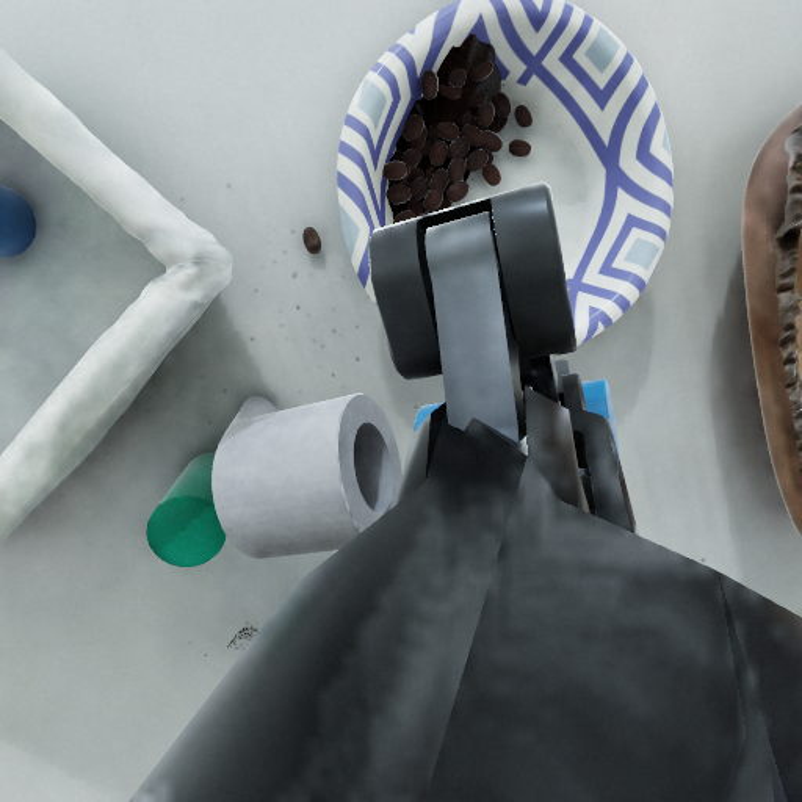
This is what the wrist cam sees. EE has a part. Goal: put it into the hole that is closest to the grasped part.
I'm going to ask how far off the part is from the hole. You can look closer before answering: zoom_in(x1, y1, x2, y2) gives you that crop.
zoom_in(250, 150, 680, 580)
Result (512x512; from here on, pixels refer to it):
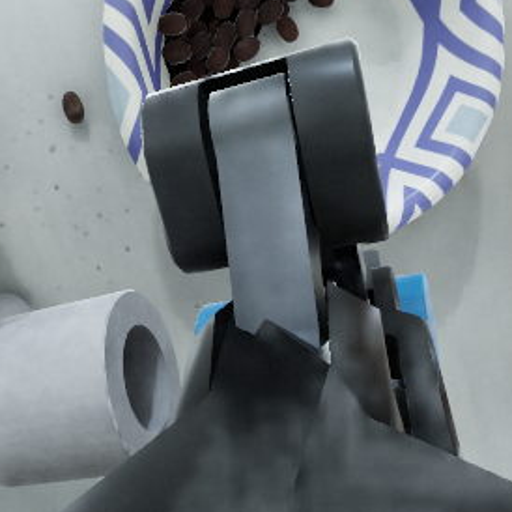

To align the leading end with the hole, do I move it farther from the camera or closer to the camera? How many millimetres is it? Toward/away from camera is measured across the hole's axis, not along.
closer, 4 mm

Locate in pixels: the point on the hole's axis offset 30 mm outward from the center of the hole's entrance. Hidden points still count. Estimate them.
[243, 361]

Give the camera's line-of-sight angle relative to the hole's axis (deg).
66.2°

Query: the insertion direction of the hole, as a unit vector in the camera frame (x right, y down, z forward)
[-0.92, 0.20, 0.34]

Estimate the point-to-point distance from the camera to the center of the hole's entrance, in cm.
18.5 cm

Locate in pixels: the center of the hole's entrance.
[147, 377]

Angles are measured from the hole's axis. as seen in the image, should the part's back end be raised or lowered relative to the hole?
it should be raised.

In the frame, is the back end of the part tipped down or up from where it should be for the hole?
down

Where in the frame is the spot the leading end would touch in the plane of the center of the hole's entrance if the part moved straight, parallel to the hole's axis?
[151, 363]

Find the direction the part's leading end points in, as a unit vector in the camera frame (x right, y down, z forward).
[-0.90, 0.14, 0.42]

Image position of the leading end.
[214, 352]

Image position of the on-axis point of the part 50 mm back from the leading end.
[391, 332]

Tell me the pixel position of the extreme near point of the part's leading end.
[194, 355]

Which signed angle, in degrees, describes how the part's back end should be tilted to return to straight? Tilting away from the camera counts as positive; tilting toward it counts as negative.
+5.1°

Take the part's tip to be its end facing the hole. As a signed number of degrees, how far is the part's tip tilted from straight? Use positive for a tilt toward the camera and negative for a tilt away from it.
-5.1°

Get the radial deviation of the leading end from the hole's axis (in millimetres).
6 mm
